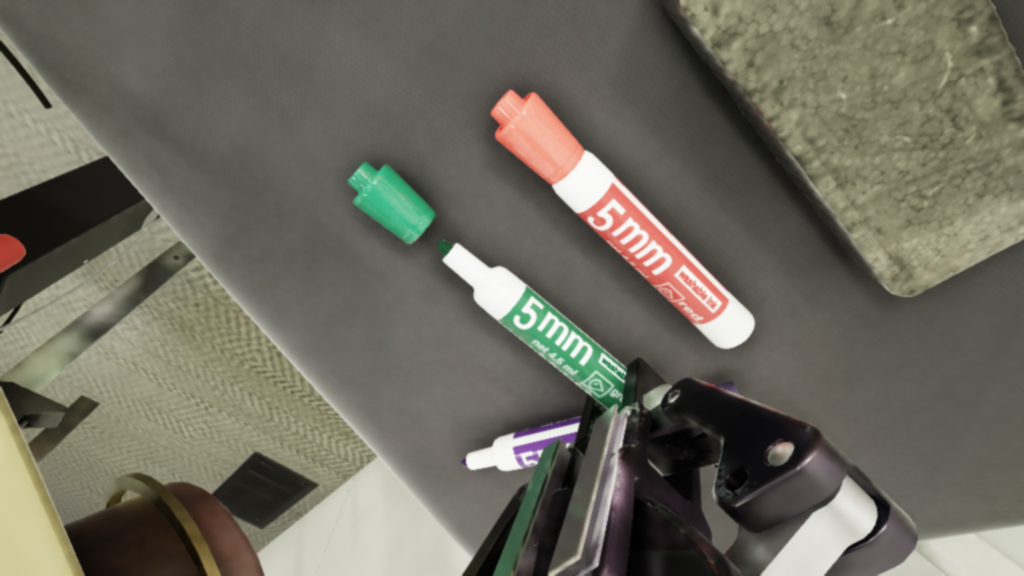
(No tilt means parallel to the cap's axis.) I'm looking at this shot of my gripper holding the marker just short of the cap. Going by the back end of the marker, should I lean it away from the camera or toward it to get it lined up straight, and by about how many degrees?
Away from the camera, 9°

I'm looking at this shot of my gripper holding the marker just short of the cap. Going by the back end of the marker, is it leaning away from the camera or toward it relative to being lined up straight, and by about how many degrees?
Toward the camera, 9°

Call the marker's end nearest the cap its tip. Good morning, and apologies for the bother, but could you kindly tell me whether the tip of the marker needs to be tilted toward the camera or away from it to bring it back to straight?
Toward
